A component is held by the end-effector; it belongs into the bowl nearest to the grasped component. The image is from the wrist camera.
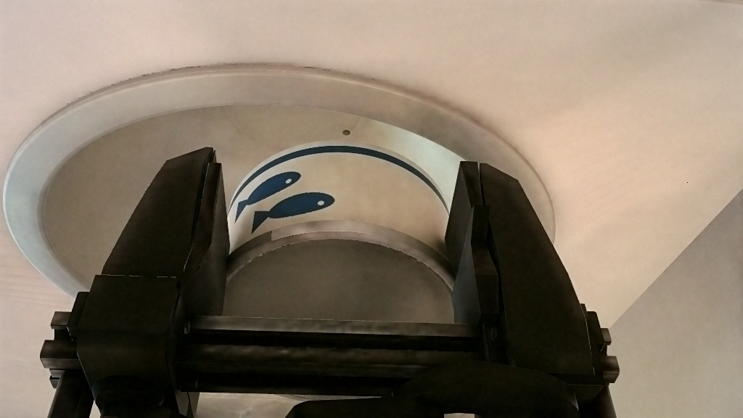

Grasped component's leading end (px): [339, 231]
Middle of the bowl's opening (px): [286, 259]
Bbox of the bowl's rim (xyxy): [42, 107, 518, 348]
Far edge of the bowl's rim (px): [286, 348]
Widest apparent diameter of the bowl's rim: 477 px
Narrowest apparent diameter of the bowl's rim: 240 px
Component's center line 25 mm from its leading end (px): [337, 305]
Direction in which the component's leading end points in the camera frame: [-0.01, -0.69, 0.72]
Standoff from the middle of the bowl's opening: 8.6 mm
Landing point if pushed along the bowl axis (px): [340, 205]

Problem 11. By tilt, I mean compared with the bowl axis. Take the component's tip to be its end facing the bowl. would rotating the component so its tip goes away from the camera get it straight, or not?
no

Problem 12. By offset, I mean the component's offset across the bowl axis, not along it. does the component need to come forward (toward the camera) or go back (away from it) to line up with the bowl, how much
back, 31.6 mm

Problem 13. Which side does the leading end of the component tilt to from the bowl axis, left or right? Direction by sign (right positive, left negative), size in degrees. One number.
0
